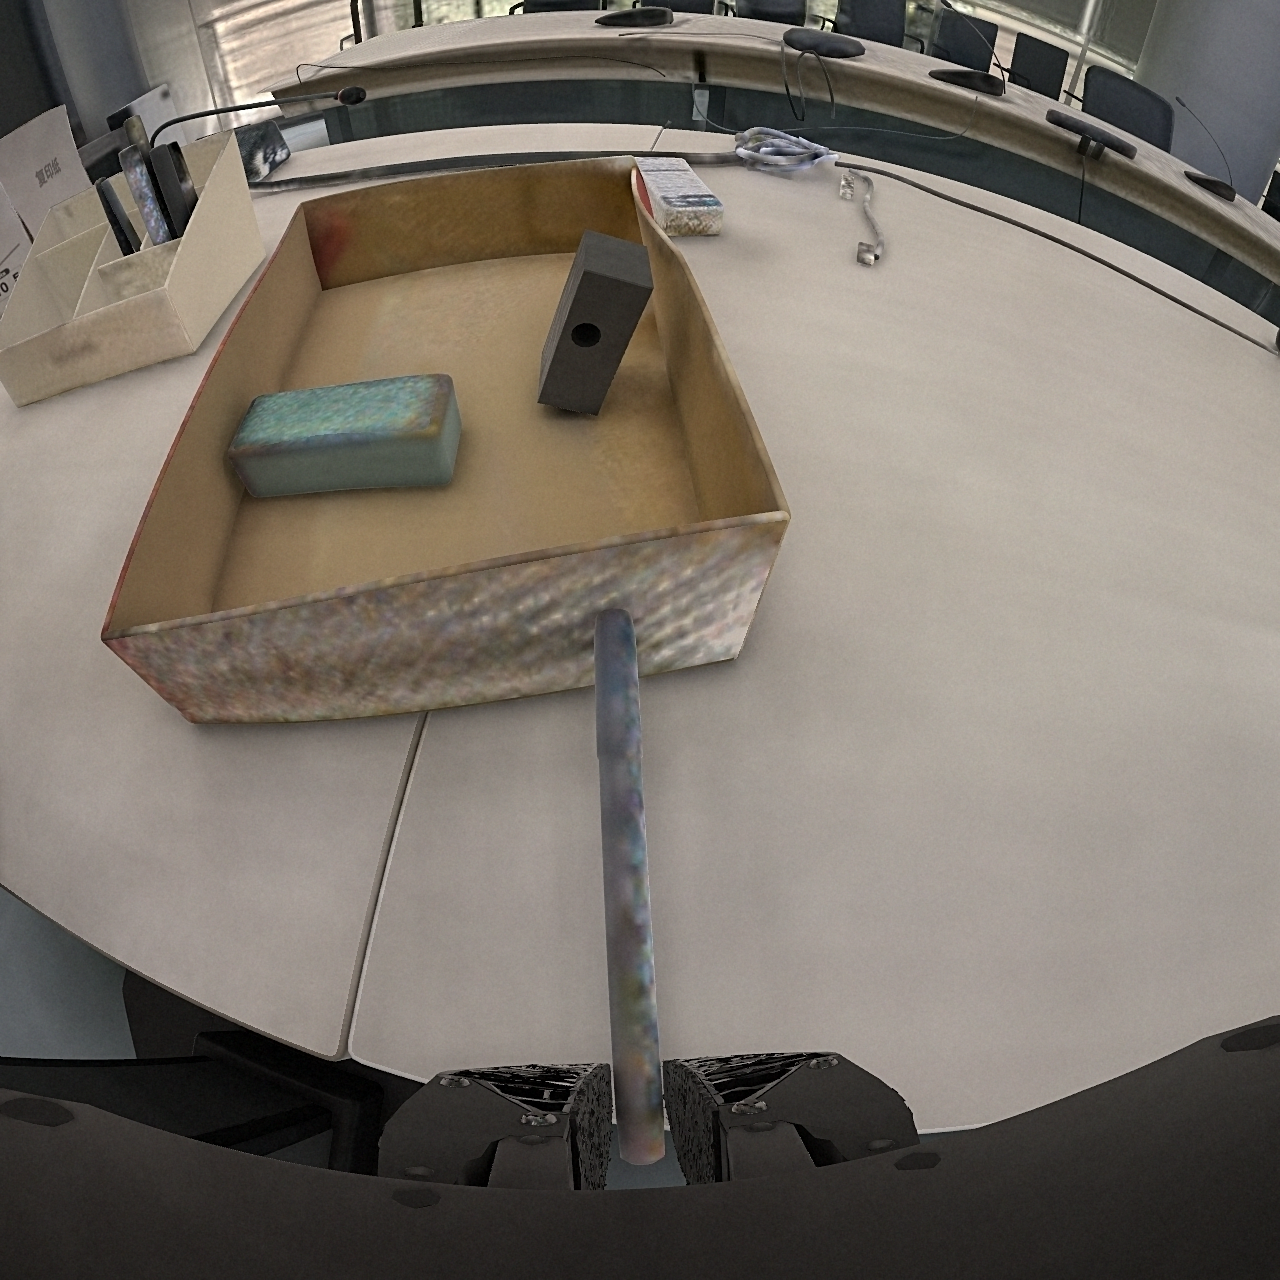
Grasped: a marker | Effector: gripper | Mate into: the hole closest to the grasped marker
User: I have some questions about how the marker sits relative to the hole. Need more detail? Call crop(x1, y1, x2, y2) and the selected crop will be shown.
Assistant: crop(350, 100, 980, 730)
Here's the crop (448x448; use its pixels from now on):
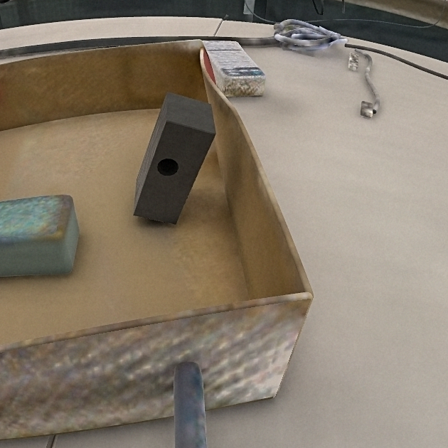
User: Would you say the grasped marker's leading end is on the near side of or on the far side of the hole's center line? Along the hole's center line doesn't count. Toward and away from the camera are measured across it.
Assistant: Far side
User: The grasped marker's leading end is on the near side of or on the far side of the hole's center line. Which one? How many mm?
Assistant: 4.2 mm to the far side
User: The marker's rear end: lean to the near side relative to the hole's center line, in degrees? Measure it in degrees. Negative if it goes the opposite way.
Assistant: 0
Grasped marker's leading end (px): (187, 366)
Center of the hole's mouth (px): (167, 167)
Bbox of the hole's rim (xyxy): [157, 158, 178, 175]
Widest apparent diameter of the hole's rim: 21 px
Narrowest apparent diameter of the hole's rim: 17 px
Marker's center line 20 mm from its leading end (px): (189, 410)
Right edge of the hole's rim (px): (178, 167)
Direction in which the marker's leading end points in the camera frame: [-0.06, -0.86, 0.51]
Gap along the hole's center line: 140.1 mm
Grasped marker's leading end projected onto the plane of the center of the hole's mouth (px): (180, 172)
